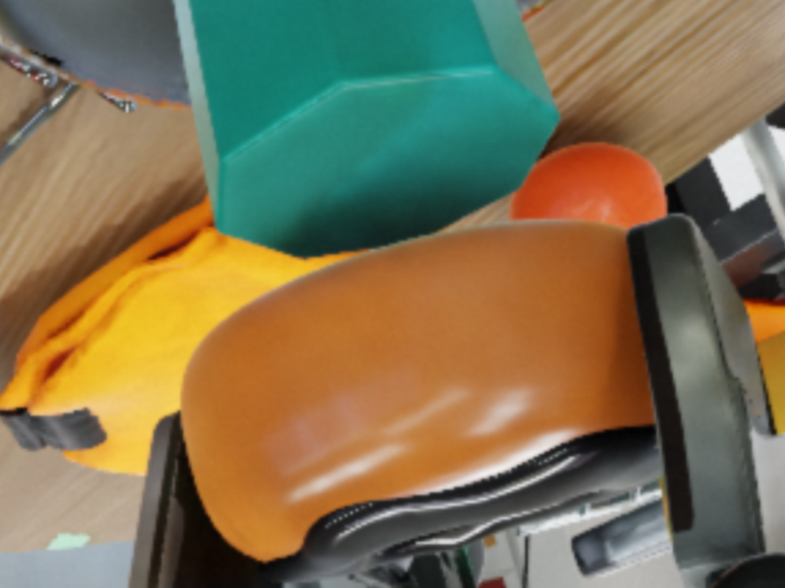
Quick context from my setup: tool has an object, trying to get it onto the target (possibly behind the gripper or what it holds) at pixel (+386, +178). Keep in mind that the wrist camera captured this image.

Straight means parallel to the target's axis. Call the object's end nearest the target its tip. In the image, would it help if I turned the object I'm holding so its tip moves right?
No
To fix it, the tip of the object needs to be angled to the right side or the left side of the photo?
It needs to be angled to the left side.
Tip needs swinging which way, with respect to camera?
Away from the camera.
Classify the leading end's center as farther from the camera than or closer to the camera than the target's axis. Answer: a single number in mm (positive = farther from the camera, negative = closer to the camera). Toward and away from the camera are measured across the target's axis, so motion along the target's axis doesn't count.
15
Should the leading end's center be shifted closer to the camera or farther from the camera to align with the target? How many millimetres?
15 mm closer
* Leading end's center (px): (415, 304)
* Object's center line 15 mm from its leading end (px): (446, 424)
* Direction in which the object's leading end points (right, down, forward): [-0.24, -0.94, 0.25]
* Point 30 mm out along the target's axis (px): (461, 438)
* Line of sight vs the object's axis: 74.9 degrees
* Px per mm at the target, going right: 9.1
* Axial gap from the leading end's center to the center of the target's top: 10 mm
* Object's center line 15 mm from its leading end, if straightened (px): (449, 422)
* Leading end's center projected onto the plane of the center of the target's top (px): (395, 232)
